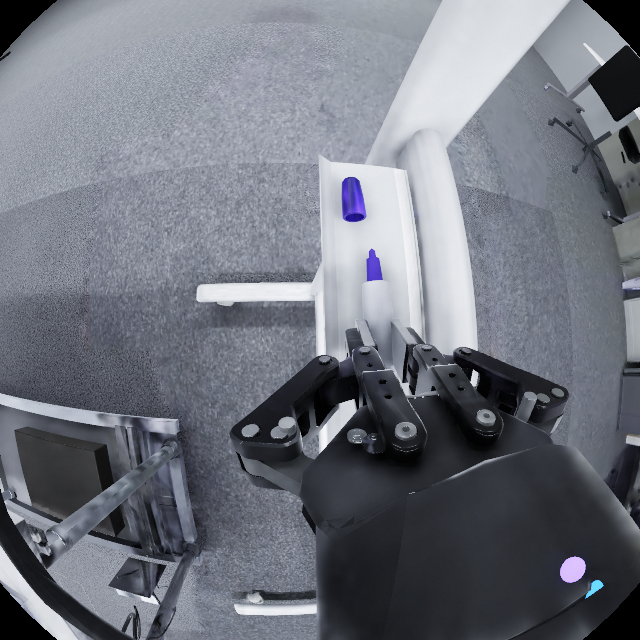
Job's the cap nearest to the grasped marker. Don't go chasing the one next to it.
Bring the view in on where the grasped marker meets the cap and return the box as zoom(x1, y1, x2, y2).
zoom(290, 180, 420, 310)
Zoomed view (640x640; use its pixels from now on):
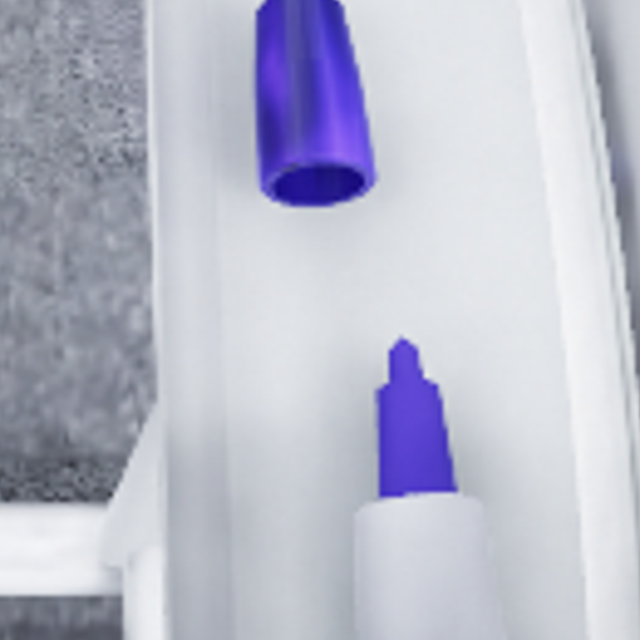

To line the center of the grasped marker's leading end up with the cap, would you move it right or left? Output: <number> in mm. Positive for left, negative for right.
8

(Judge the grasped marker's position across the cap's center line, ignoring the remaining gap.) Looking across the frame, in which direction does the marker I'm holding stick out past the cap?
To the right.
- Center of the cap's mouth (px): (318, 184)
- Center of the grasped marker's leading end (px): (401, 334)
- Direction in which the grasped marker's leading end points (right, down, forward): [-0.06, -0.99, 0.08]
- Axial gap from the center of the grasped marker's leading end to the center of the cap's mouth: 21 mm
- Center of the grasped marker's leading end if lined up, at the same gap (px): (333, 333)
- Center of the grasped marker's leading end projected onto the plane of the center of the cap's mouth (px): (384, 187)
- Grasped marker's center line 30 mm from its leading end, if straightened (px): (424, 570)
